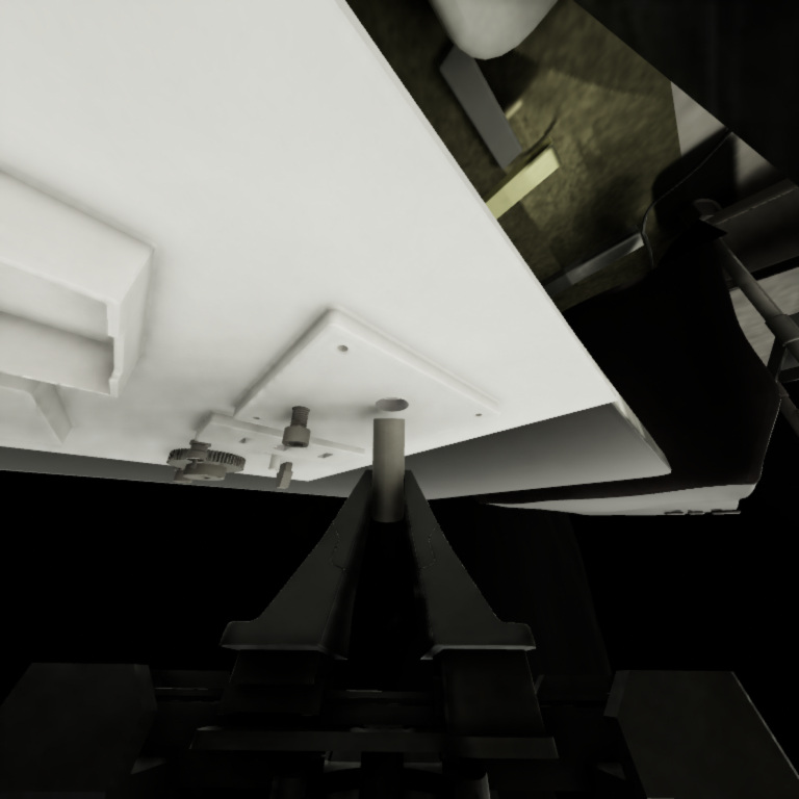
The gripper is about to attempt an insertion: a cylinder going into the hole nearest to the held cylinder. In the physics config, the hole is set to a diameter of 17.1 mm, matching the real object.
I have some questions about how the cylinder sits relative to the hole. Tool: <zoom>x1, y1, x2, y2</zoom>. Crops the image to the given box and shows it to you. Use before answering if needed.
<zoom>310, 370, 490, 550</zoom>
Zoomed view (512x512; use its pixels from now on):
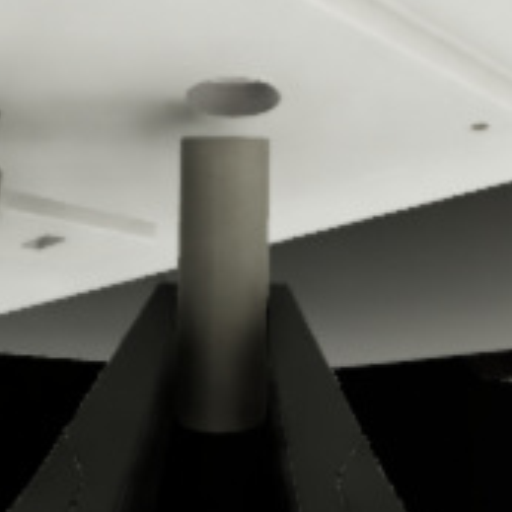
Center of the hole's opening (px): (232, 98)
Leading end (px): (225, 137)
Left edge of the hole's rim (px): (185, 98)
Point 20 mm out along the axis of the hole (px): (232, 205)
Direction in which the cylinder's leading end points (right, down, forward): [0.01, -1.00, 0.08]
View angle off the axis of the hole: 65°
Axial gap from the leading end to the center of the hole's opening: 6.9 mm
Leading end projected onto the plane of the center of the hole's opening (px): (225, 102)
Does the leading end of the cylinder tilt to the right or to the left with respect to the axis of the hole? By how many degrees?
0°
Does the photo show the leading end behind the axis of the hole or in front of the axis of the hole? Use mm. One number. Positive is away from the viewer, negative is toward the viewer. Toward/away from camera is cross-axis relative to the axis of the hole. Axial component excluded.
+1.6
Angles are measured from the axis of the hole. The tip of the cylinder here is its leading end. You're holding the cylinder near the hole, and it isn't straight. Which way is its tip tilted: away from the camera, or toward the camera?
toward
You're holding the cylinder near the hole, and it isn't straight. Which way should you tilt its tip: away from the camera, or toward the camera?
away
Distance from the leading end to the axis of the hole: 2.1 mm
